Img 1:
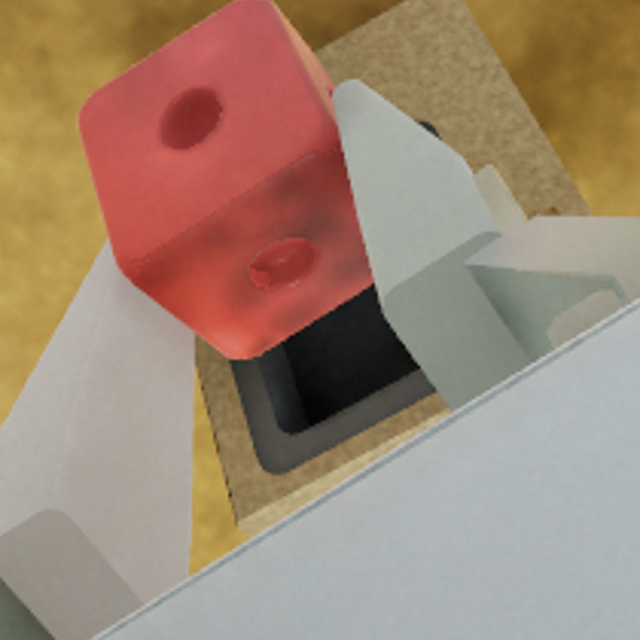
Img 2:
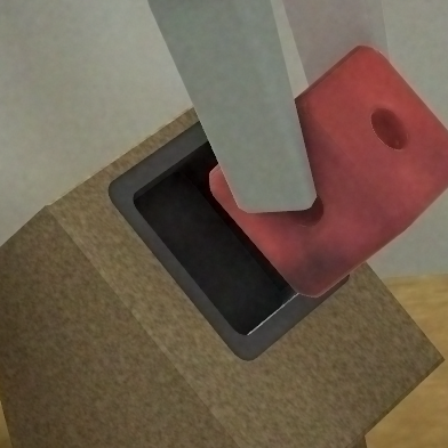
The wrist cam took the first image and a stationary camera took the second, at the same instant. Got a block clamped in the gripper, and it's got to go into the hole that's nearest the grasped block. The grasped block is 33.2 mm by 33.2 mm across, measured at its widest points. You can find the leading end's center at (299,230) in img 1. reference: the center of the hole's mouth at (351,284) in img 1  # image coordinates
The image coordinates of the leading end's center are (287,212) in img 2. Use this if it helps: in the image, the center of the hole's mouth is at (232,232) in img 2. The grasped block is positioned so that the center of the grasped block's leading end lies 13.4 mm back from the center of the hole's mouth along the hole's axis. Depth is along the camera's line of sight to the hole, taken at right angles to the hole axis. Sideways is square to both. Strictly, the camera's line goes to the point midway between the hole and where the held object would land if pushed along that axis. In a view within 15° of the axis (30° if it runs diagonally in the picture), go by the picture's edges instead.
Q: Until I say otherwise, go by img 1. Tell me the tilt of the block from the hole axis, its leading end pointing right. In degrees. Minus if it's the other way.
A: 1
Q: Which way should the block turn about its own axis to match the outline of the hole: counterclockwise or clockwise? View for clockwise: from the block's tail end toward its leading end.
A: clockwise
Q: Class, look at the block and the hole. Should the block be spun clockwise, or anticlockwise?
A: clockwise
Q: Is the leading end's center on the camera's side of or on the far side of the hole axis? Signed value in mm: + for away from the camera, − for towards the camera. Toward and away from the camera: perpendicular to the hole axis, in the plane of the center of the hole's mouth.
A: 4.3
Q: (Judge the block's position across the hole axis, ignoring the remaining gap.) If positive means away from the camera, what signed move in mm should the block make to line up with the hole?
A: -4.3 mm
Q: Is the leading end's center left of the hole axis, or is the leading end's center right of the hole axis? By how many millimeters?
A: 0.4 mm left
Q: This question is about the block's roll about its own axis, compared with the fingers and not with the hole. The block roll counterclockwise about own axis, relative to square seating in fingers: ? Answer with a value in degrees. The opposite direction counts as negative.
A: 0
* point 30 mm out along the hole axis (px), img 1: (267,191)
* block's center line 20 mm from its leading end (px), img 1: (236,165)
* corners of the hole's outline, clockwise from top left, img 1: (224,249), (412,144), (501,324), (282,442)
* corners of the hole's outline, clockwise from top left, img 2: (127,197), (222,130), (332,266), (242,340)
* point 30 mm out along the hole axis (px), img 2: (320,159)
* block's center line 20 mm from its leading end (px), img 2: (348,162)
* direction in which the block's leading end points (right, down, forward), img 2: [-0.58, 0.50, 0.65]
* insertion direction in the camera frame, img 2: [-0.56, 0.49, 0.67]
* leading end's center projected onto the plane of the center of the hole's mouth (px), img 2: (248,244)
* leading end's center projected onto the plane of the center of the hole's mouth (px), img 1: (335,269)
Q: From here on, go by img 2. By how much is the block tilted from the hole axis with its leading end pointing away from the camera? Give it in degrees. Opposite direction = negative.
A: -1
